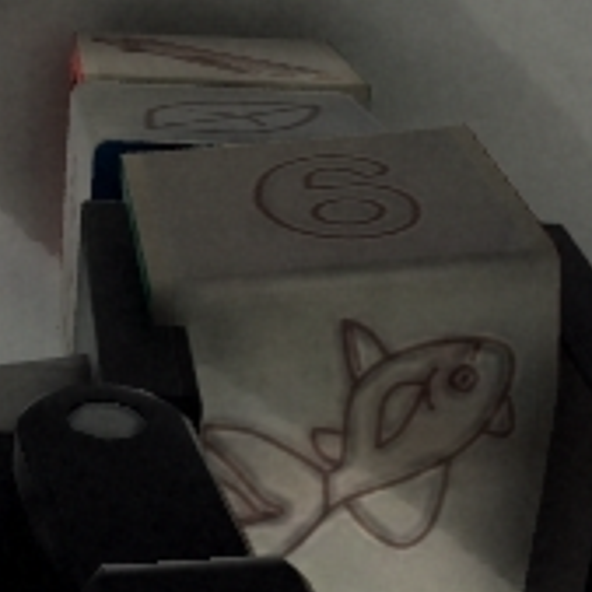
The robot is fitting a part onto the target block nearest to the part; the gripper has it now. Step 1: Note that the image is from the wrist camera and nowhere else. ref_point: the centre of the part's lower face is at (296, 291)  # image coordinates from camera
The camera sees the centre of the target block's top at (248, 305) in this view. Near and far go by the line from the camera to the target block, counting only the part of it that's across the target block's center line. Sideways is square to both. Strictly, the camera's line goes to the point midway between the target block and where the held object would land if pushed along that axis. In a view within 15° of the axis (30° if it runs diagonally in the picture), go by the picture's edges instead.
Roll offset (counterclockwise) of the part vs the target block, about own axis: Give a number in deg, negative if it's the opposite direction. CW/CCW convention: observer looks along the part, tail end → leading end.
+8

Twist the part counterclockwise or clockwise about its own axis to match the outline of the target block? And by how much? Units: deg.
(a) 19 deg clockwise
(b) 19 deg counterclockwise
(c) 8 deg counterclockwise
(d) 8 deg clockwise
d

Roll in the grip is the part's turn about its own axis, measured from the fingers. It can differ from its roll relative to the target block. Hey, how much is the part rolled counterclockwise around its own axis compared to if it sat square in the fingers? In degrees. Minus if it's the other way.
+8

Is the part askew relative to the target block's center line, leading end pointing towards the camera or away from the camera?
Towards

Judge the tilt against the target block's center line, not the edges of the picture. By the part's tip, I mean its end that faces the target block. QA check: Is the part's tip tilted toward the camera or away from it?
The tip is tilted 6° toward the camera.

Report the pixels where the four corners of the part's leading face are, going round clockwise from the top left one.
(118, 150), (463, 121), (465, 426), (139, 452)

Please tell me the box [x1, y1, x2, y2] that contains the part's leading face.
[118, 121, 465, 452]

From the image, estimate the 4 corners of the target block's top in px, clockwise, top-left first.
(93, 139), (429, 155), (398, 464), (73, 449)

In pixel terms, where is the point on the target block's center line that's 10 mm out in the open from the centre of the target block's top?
(264, 339)

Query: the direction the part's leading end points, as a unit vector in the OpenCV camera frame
[0.01, -0.33, 0.94]

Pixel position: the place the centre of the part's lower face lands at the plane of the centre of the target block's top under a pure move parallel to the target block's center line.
(293, 286)

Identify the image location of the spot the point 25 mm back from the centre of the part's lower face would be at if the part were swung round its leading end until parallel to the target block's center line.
(349, 386)

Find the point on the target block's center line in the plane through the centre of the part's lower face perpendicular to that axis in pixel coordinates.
(251, 310)
